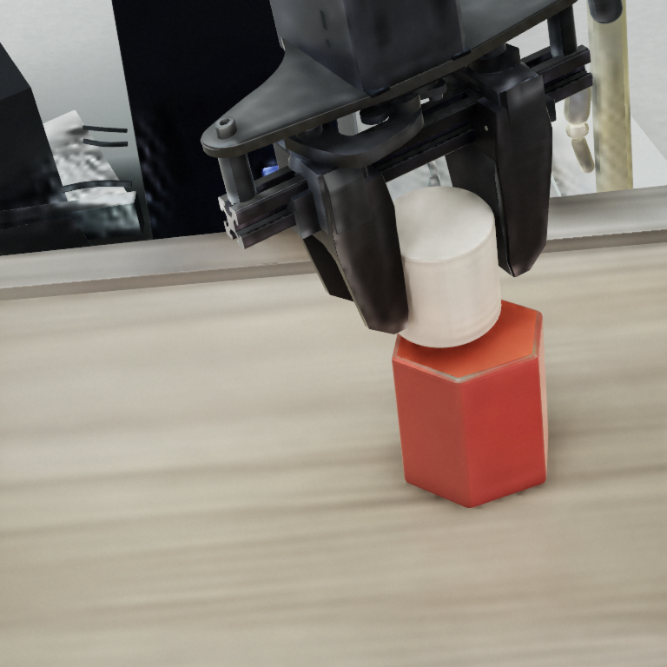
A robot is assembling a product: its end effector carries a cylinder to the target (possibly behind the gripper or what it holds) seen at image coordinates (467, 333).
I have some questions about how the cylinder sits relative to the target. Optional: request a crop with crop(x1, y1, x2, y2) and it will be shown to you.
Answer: crop(200, 120, 590, 510)
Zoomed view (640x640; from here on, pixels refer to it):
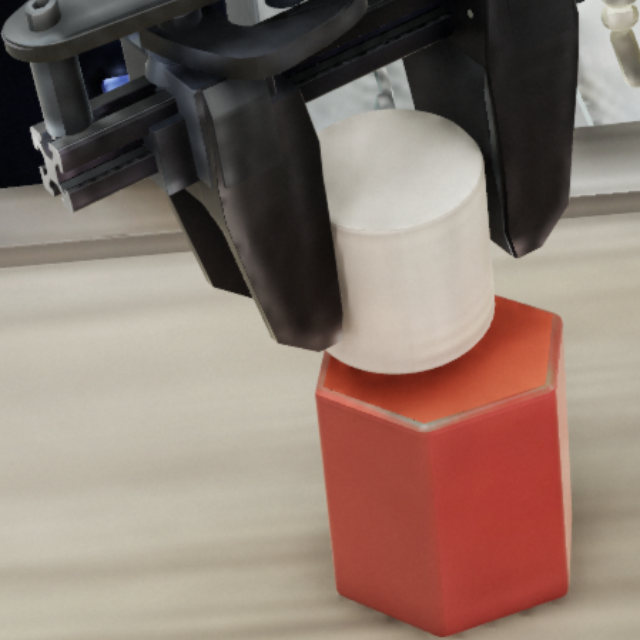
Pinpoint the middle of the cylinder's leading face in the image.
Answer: (402, 312)
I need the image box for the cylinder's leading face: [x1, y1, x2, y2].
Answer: [310, 251, 495, 376]
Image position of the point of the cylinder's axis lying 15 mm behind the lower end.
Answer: (394, 239)
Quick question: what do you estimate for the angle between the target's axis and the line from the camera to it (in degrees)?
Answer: 58°
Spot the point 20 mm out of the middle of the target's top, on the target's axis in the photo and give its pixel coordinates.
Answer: (430, 238)
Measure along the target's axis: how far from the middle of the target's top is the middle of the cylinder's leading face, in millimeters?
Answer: 5.4 mm
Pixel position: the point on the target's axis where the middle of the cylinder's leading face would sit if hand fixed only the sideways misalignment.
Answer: (437, 320)
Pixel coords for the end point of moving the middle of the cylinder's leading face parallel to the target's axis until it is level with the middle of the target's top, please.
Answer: (405, 342)
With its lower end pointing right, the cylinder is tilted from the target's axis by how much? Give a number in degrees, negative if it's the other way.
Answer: 1
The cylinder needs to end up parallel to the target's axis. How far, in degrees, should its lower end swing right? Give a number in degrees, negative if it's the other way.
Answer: -1
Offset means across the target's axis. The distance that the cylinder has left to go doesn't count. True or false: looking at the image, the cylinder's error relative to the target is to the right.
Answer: False
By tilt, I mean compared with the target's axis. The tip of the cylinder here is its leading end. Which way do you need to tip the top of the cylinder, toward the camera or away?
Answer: away
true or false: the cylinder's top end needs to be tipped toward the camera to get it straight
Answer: false
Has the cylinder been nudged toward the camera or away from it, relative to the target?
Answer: Away from it
